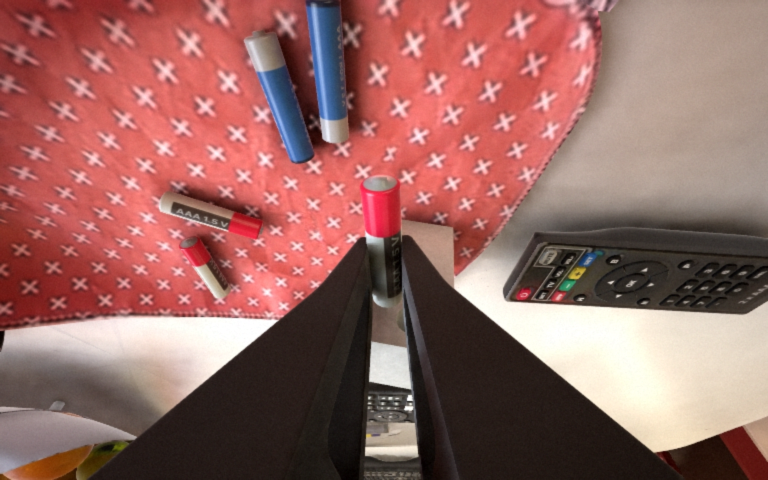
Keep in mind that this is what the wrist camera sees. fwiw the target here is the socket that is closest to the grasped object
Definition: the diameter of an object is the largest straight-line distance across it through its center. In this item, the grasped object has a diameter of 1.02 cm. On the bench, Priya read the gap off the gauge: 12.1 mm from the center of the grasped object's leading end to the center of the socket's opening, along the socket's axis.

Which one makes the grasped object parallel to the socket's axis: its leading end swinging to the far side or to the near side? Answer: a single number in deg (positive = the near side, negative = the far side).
-3
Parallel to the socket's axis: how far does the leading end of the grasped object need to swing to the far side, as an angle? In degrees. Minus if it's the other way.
+3
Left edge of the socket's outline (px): (396, 316)
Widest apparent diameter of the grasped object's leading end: 30 px
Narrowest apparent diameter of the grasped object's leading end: 23 px
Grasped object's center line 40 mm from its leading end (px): (380, 193)
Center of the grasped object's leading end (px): (388, 296)
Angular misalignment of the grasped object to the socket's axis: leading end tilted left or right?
Right
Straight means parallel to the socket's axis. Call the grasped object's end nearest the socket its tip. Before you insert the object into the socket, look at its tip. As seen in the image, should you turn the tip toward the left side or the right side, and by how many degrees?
The left side, 8 degrees
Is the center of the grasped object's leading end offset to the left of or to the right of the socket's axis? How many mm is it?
Left, 10 mm
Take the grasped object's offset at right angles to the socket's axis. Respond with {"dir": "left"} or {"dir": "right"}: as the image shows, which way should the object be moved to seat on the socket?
{"dir": "right"}
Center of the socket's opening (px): (411, 320)
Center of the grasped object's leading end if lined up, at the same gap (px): (416, 300)
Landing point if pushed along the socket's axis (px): (385, 316)
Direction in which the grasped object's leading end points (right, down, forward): [0.05, 0.78, 0.63]
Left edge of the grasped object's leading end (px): (373, 294)
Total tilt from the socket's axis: 9 degrees
